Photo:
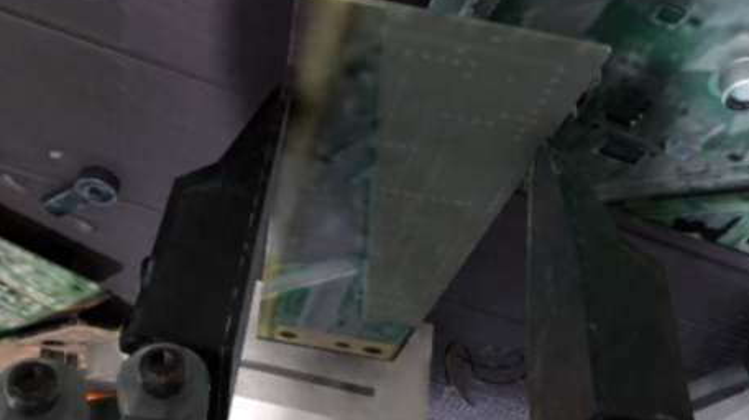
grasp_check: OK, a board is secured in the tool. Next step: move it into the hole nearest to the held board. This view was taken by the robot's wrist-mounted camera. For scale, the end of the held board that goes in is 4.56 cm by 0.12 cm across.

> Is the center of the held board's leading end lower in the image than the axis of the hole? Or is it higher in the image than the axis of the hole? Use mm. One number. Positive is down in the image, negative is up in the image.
-5
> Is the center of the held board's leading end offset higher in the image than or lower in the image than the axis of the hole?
higher
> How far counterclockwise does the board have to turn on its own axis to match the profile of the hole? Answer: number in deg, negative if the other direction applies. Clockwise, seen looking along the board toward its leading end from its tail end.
-1.1
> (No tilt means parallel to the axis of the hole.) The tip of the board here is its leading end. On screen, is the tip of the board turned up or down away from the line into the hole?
up
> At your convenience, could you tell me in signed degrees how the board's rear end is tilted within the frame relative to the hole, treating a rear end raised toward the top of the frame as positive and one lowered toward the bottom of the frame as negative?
-6.2°
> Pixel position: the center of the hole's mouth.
[308, 378]
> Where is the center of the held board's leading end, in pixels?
[325, 349]
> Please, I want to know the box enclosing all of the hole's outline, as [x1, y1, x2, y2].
[239, 357, 375, 397]
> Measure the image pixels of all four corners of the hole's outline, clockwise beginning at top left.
[240, 357], [375, 389], [374, 397], [239, 366]
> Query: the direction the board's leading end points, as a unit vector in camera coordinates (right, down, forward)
[-0.11, 0.33, 0.94]
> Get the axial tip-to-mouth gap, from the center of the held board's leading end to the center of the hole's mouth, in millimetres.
14 mm
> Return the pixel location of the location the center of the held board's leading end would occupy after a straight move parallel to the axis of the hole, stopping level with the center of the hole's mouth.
[314, 366]
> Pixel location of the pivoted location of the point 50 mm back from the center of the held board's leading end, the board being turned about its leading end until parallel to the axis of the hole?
[375, 274]
